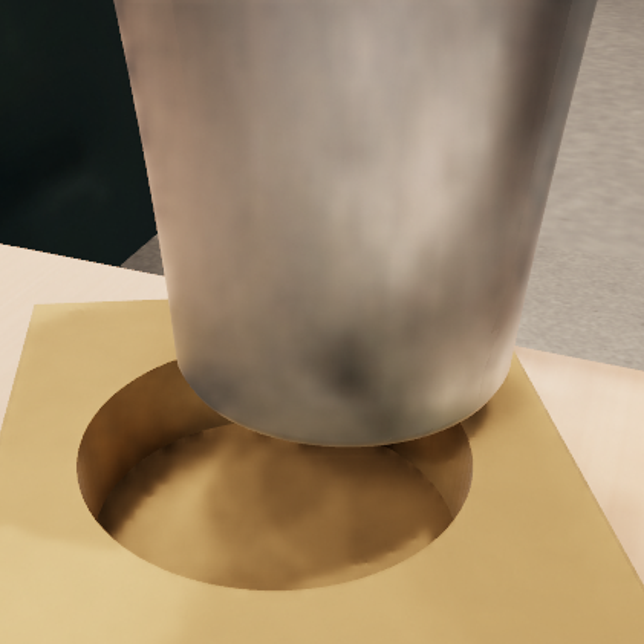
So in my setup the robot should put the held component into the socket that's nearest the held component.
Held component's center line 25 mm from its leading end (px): (345, 223)
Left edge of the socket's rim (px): (79, 439)
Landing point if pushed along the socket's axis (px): (340, 374)
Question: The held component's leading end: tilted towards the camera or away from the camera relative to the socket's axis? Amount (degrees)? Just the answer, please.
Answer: 0°
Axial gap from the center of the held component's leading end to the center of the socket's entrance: 4.5 mm
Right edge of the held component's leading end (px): (504, 355)
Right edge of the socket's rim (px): (473, 451)
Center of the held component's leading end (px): (341, 353)
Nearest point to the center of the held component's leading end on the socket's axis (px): (274, 423)
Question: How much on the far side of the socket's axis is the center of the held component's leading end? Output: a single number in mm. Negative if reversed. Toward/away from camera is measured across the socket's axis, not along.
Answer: 22.4
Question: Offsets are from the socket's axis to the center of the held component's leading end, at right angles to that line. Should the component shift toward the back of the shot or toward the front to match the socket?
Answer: Toward the front
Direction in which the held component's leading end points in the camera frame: [0.02, 0.77, 0.64]
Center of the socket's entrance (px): (274, 445)
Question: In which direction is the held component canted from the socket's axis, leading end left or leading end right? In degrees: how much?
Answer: 1° right
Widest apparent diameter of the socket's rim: 396 px
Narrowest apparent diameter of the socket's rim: 246 px
